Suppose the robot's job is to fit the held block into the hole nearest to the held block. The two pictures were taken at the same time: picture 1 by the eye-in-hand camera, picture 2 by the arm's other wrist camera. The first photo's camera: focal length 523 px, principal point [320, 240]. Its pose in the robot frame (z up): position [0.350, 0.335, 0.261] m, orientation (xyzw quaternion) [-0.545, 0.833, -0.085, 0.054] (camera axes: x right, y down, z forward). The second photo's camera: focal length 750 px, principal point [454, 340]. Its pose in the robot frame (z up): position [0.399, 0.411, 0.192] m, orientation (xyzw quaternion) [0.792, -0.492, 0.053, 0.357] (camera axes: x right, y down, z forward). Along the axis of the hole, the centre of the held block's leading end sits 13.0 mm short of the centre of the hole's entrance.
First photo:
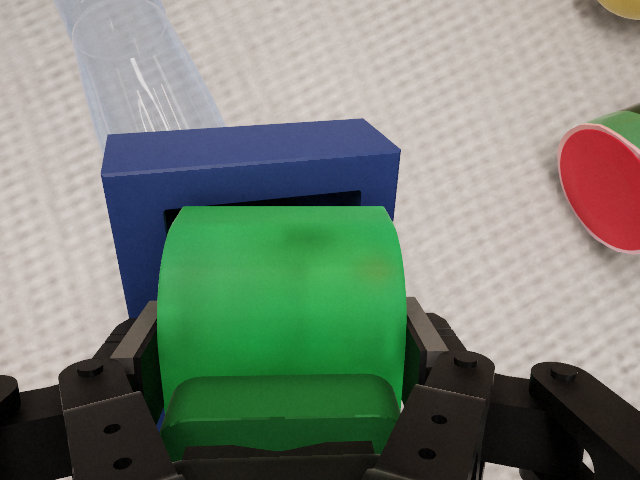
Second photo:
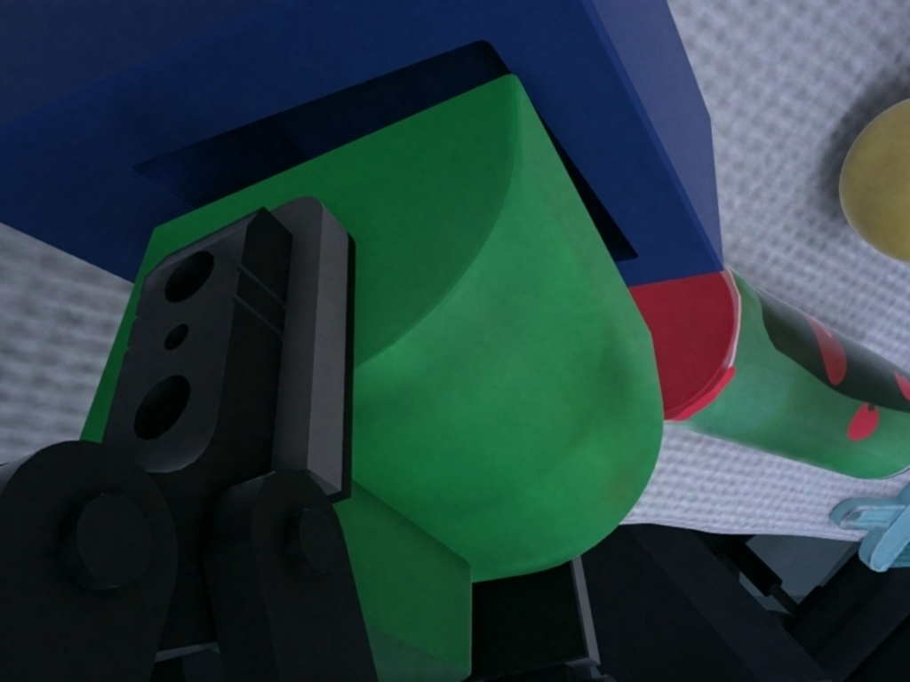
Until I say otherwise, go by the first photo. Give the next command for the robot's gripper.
Tilt the held block's back end 10 deg right and 12 deg away from the camera, pivoting on its leading end. Shift the held block 0.32 cm left and 0.17 cm away from the camera. Then push it straight in.
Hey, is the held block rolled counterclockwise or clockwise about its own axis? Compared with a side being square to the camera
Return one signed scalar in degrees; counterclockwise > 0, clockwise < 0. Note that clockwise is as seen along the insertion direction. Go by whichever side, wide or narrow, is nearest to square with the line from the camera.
1
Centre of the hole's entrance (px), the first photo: [269, 282]
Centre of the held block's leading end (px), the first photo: [285, 297]
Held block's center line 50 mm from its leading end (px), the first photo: [283, 394]
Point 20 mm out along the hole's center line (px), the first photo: [282, 317]
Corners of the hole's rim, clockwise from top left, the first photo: [162, 210], [361, 189], [351, 338], [184, 368]
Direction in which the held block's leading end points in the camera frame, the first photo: [-0.05, -0.36, 0.93]
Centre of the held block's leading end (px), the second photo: [421, 287]
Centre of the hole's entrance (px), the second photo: [405, 216]
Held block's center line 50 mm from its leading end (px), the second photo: [404, 581]
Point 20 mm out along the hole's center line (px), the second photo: [397, 322]
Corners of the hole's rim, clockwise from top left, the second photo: [128, 167], [486, 37], [639, 257], [363, 309]
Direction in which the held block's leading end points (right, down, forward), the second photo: [0.02, -0.81, 0.59]
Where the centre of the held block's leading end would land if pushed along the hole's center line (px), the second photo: [425, 220]
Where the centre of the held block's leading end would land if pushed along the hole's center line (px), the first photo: [276, 275]
